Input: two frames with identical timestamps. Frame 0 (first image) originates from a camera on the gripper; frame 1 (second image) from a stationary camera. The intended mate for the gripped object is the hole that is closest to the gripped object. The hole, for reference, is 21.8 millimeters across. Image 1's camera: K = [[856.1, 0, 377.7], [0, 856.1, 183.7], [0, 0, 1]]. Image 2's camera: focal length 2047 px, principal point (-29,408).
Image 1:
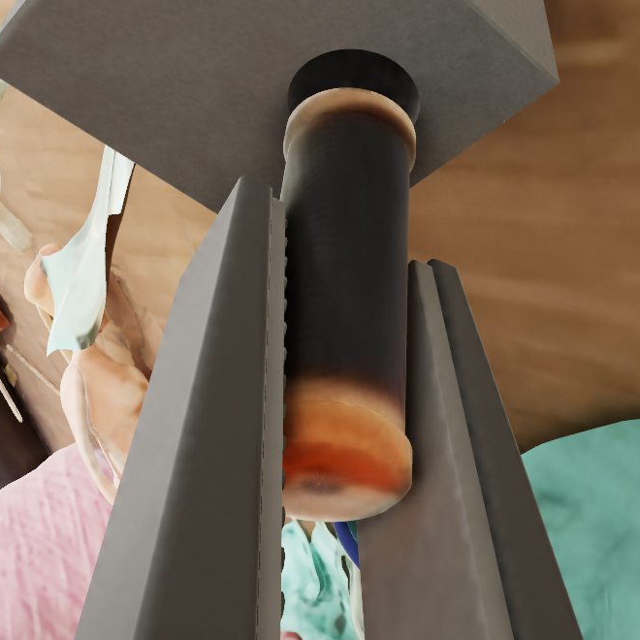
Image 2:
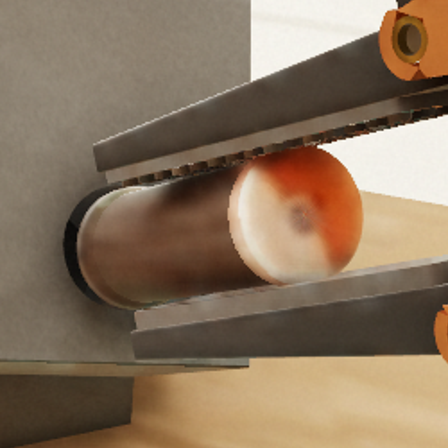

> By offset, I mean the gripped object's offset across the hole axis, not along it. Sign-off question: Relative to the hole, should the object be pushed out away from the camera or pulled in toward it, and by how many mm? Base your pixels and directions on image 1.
In toward the camera, 1.5 mm
